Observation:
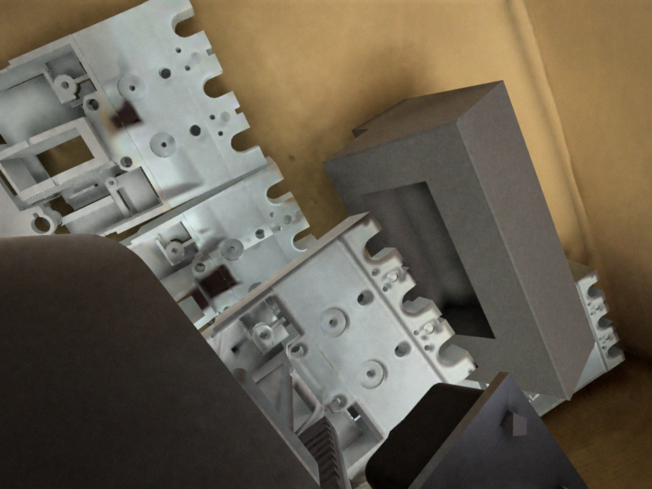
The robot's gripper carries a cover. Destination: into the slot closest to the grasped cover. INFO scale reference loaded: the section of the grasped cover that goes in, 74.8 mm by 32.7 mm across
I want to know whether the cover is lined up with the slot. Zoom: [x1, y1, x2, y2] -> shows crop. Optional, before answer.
[260, 120, 560, 420]
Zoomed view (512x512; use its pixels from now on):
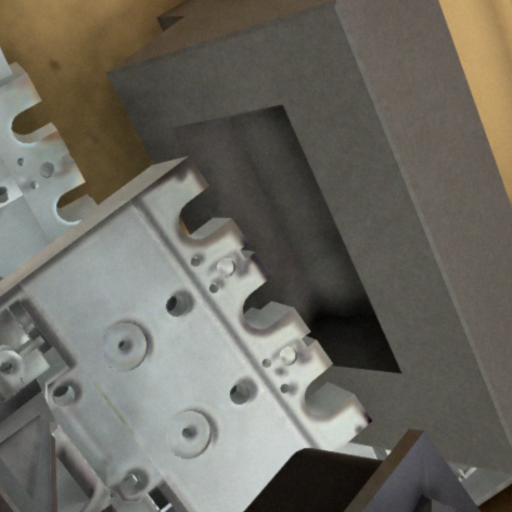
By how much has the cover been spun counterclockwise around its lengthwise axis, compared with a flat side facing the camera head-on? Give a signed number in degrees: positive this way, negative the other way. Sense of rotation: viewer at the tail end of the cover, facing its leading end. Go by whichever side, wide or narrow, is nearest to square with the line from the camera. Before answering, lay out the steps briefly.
Across its leading end, its midline runs from (168, 161) to (338, 403)
Square to the camera, that would run from (160, 169) to (357, 409)
So it's rolled about 18° clockwise
Answer: -18
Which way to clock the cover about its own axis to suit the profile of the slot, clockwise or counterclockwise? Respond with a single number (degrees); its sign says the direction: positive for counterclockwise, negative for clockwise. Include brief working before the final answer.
Across its leading end, its midline runs from (168, 161) to (338, 403)
Matched to the slot, that would run from (181, 162) to (319, 392)
So it's rolled about 14° counterclockwise
Answer: -14
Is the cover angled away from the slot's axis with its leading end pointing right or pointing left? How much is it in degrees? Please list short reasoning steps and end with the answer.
Leading end at (255, 285)
50 mm back along its center line: (93, 413)
If it were straight, that would be at (131, 429)
The difference has a component of 40.8 px left
At about 4.56 px/mm, that's 40.8 / 4.56 = 8.9 mm
Its tail end leans asin(8.9 / 50) = 10° that way, so its leading end points right
Answer: 10° right
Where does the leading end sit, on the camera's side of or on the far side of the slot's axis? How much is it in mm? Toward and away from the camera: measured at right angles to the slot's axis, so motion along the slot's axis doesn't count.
0.2 mm to the camera's side
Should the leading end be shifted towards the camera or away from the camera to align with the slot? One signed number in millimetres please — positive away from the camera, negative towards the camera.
+0.2
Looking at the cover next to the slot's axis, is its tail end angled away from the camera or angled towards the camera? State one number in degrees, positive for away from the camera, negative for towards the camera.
+23
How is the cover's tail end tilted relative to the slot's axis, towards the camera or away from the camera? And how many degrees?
23° away
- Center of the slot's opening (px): (285, 249)
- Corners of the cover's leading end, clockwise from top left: (152, 165), (188, 156), (372, 420), (309, 388)
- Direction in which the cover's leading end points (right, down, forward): [0.79, -0.59, 0.16]
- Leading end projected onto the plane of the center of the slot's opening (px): (286, 249)
